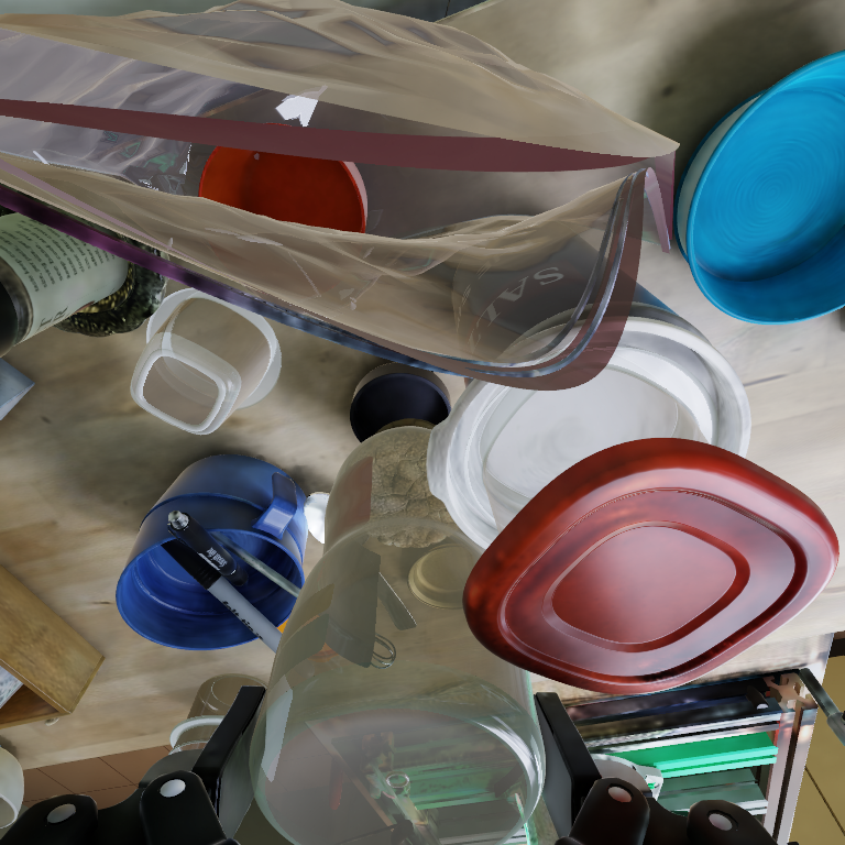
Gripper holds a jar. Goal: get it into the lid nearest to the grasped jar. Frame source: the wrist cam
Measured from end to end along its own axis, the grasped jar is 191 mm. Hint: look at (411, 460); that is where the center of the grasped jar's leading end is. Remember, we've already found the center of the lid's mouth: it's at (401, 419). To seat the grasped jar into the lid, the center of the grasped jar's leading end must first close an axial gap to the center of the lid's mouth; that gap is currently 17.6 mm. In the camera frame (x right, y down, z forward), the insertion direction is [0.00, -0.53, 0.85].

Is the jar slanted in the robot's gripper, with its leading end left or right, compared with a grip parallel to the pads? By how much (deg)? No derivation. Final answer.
Right, 1 degree
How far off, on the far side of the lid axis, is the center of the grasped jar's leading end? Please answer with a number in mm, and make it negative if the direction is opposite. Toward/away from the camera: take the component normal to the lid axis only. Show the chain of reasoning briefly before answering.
Leading end at (411, 460), lid at (401, 419)
Gap along the axis ≈ 17.6 mm
Pushed straight in, it lands at (411, 444)
Its miss has a component of 24.9 px away from the camera
Scale that way ≈ 1.32 px/mm
Offset = 24.9 / 1.32 = 18.9 mm
Answer: 18.9
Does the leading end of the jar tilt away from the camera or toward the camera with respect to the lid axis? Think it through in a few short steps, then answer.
If it were straight, the jar would be seen about 36° from end-on
It's seen about 27° from end-on
Its tail end leans 36 - 27 = 9° toward the camera, so its leading end points away from the camera
Answer: Away
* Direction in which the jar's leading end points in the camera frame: [0.00, -0.39, 0.92]
